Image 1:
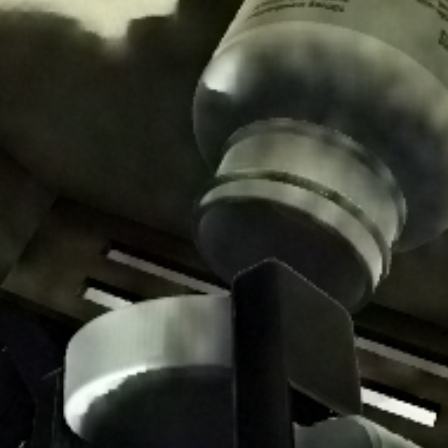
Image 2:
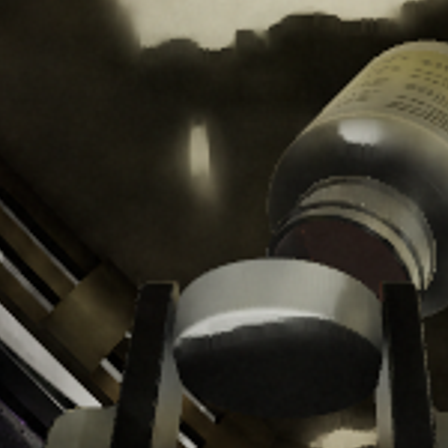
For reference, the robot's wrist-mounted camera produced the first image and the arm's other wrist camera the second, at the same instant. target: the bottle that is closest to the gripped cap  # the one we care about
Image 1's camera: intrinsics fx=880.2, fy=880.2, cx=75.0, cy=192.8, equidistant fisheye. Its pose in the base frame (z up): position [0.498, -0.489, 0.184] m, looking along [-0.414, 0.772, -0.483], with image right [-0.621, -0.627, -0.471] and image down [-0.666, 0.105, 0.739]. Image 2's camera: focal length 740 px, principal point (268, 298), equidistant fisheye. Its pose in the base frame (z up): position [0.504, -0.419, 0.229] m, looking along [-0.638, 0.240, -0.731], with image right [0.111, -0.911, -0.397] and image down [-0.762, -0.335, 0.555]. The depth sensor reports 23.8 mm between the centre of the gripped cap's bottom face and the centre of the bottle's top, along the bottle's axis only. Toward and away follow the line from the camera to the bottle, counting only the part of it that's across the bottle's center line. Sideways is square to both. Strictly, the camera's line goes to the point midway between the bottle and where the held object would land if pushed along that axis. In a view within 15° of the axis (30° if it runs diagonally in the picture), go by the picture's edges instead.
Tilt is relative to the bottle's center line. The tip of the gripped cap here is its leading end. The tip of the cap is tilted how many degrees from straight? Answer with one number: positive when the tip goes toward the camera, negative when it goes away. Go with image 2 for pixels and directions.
+9.7°

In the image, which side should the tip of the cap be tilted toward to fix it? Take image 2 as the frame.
Right

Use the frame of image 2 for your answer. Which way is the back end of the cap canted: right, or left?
It's canted right.

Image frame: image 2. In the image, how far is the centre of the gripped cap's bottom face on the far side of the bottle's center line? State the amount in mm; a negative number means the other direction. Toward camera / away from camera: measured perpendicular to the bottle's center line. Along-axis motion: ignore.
-3.7

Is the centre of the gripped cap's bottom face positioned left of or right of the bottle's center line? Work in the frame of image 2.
Left

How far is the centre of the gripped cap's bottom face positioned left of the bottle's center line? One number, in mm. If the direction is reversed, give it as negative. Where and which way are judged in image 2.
5.8

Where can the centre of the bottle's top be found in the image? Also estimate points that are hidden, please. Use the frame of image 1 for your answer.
(279, 262)

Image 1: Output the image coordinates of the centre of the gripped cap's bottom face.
(189, 356)

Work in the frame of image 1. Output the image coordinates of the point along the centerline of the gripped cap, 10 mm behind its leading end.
(191, 413)

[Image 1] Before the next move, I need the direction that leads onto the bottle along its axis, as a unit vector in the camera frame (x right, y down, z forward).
[0.47, -0.74, 0.48]

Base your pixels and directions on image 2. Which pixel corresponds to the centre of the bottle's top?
(337, 284)

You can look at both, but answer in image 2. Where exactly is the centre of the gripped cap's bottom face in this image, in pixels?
(280, 322)

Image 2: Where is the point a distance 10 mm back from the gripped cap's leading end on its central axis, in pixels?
(277, 367)

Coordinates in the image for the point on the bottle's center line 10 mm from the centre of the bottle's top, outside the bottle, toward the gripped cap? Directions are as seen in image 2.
(322, 310)

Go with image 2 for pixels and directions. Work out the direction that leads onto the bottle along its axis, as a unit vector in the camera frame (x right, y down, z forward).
[0.40, -0.55, 0.73]

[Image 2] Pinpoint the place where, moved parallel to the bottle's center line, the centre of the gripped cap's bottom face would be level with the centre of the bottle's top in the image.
(322, 259)

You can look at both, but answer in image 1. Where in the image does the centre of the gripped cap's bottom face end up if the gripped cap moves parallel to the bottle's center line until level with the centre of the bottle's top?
(245, 245)
